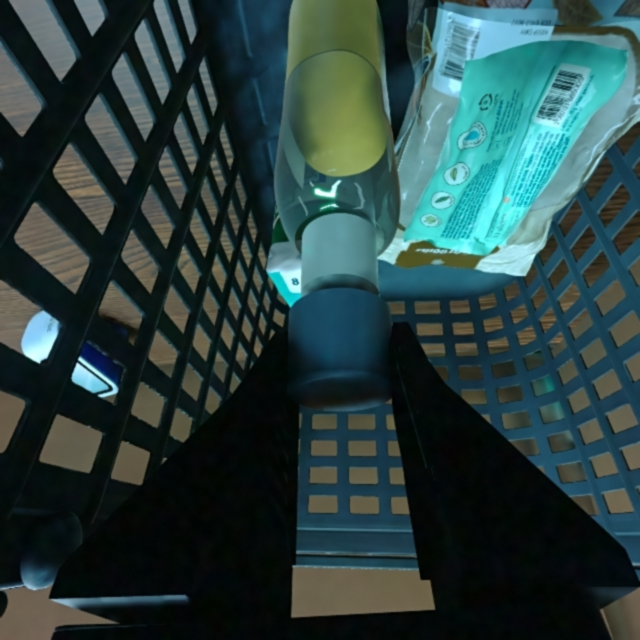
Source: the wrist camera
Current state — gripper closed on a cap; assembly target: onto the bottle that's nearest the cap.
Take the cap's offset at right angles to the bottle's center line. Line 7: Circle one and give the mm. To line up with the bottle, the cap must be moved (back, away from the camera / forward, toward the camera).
Back, away from the camera, 3.2 mm
